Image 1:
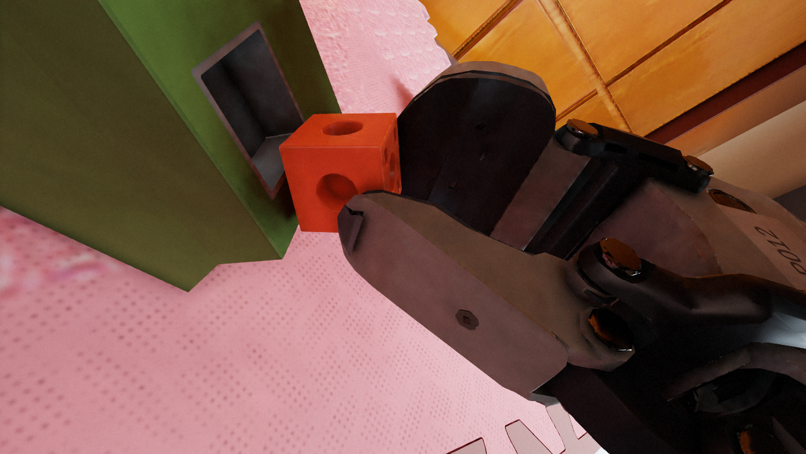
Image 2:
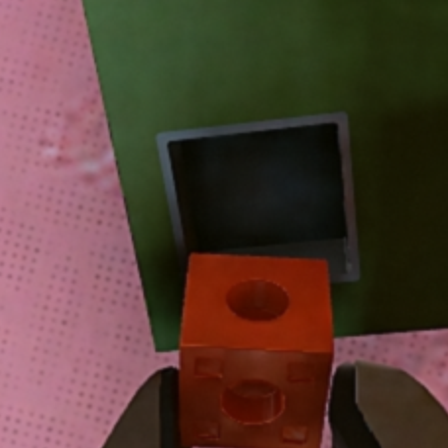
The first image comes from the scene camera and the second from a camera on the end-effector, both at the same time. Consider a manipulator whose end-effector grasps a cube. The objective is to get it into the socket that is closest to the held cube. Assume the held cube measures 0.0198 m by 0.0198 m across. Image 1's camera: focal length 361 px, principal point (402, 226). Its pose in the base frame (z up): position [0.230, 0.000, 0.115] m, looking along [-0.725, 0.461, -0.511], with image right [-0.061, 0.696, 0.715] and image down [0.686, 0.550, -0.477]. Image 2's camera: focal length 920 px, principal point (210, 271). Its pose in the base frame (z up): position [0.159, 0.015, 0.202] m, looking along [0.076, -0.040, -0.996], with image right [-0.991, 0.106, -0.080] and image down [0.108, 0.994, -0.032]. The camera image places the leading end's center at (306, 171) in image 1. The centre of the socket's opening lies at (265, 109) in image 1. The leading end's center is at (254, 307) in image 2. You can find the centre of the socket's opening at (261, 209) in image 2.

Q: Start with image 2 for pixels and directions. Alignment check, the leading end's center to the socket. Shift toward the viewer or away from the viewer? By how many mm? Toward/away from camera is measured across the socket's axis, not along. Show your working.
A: Image 2: leading end at (254, 307), socket at (261, 209)
Image 1: leading end at (306, 171), socket at (265, 109)
Let g be the gap along the axis, d the offset away from image 2's camera, and s the offset to the right in image 2
s ≈ -0.1 mm
In image 2 it looks 14.7 mm out along the axis: 0.42 g + 0.91 d = 14.7
In image 1 it looks 4.6 mm out along the axis: 0.85 g + 0.11 d + 0.51 s = 4.6
Solving: g = 3.6 mm, d = 14.5 mm
Answer: toward, 14.5 mm
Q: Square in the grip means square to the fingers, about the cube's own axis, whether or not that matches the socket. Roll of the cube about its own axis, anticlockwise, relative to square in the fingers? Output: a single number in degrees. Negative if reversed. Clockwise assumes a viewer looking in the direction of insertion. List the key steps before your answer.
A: Across its leading end, its midline runs from (189, 303) to (320, 310)
Square in the fingers, that would run from (189, 310) to (321, 304)
So it's rolled about 7° clockwise
Answer: -7
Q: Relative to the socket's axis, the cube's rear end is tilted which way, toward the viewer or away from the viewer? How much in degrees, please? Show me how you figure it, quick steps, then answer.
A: If it were straight, the cube would be seen about 31° from end-on
It's seen about 40° from end-on
Its rear end leans 40 - 31 = 9° away from the viewer, so its leading end points toward the viewer
Answer: away, 9 degrees
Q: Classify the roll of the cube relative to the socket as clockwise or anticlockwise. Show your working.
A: Across its leading end, its midline runs from (189, 303) to (320, 310)
Matched to the socket, that would run from (190, 312) to (321, 301)
So it's rolled about 10° clockwise
Answer: clockwise
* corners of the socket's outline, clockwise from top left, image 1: (199, 76), (259, 28), (307, 131), (271, 192)
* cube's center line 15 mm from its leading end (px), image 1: (371, 171)
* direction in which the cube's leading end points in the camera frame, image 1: [-0.99, -0.03, 0.14]
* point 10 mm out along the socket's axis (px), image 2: (259, 240)
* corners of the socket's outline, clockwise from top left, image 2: (166, 141), (337, 121), (350, 273), (192, 287)
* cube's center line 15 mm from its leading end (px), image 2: (253, 377)
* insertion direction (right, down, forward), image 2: [0.07, -0.48, 0.87]
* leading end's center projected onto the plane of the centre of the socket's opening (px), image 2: (255, 294)
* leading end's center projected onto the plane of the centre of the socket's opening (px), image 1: (291, 173)
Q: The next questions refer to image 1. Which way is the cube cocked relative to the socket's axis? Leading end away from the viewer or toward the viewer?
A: toward
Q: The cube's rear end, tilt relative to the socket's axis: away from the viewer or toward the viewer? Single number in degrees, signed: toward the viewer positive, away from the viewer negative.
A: -4
